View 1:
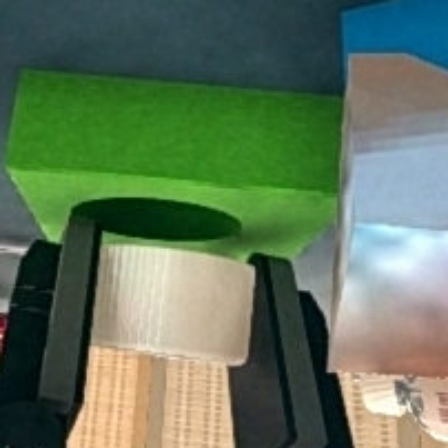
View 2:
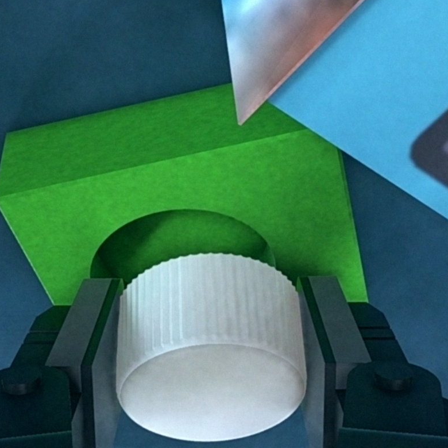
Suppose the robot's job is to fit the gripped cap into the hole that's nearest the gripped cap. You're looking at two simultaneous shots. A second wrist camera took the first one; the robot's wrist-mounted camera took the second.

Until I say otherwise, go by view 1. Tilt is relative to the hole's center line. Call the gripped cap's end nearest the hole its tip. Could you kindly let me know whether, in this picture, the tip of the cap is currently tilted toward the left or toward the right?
The tip is tilted toward the right.
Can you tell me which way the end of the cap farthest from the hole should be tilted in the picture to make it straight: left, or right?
Right
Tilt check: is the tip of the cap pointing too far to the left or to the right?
right
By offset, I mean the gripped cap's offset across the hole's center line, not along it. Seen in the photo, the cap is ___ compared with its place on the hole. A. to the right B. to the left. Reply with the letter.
A
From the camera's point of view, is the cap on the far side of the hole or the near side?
The far side
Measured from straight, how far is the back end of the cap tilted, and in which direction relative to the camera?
4°, away from the camera
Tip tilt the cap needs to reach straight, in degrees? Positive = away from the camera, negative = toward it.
+4°
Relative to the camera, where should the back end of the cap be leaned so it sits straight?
Toward the camera
